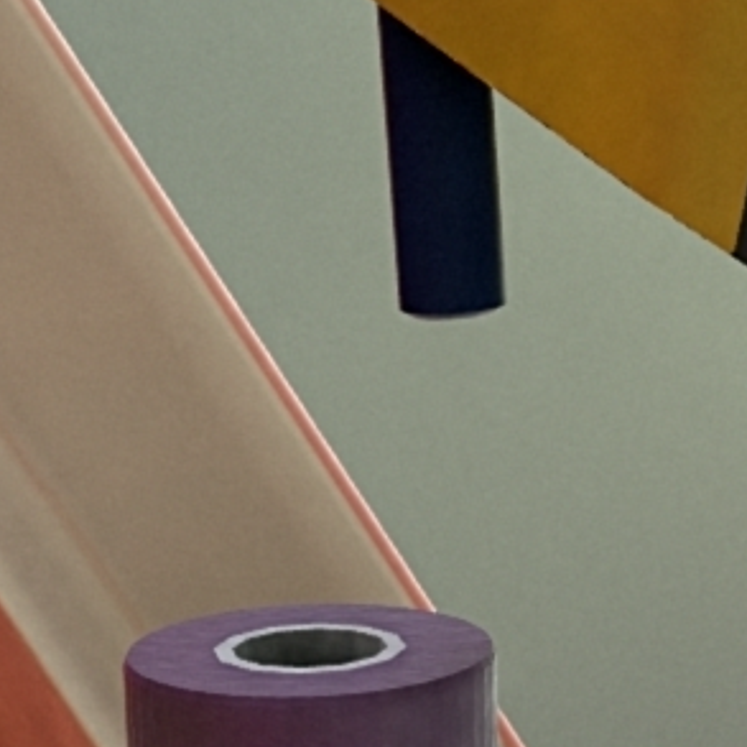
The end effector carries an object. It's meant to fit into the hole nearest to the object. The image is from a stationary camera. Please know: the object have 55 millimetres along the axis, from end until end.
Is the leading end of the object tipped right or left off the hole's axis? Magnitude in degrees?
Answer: right, 3°
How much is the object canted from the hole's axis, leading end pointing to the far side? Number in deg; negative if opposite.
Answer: -2
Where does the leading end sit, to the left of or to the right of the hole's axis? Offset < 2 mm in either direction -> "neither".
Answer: right
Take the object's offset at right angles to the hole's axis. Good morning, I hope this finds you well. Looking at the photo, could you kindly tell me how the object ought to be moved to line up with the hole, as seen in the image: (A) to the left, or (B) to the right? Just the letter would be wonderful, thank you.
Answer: A
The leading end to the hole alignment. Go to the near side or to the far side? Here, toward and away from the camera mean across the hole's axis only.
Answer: near side
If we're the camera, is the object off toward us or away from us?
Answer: away from us
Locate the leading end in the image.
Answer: (453, 315)
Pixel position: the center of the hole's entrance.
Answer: (309, 647)
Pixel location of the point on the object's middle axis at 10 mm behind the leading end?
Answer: (442, 159)
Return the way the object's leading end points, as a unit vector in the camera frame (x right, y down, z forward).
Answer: [0.07, 0.98, 0.20]
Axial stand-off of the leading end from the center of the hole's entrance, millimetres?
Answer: 21 mm
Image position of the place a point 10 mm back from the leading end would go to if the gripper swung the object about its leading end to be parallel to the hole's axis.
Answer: (449, 159)
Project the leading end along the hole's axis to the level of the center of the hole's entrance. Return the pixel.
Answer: (461, 628)
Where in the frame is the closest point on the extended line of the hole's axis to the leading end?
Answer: (298, 327)
